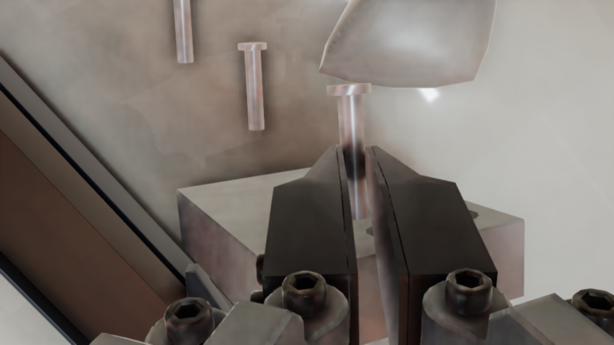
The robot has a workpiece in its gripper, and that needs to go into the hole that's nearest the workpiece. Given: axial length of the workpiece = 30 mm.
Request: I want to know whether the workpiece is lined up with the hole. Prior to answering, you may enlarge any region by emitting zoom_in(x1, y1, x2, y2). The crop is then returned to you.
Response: zoom_in(240, 60, 480, 300)
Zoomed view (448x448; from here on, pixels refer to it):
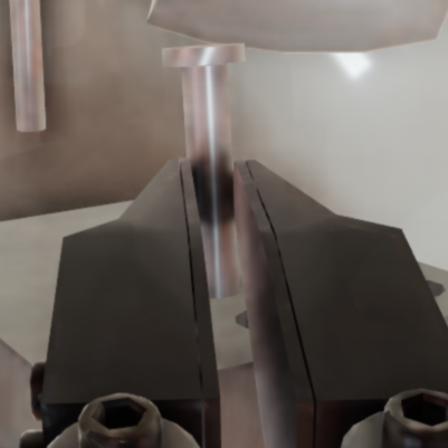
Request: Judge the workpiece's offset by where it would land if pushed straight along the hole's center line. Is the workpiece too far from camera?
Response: No
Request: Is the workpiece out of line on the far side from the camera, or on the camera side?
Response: On the camera side, 2 mm.
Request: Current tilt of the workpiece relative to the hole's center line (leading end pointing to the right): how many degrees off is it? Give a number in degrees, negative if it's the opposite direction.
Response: 0
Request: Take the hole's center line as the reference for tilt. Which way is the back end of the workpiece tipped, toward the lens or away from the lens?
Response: Away from the lens
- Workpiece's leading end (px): (217, 292)
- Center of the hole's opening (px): (274, 318)
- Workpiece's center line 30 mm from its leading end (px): (203, 46)
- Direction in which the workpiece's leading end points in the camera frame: [0.07, 0.98, 0.17]
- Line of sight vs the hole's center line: 72 deg
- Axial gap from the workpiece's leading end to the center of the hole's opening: 4 mm
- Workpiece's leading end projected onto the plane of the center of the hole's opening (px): (219, 325)
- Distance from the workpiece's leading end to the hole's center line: 7 mm
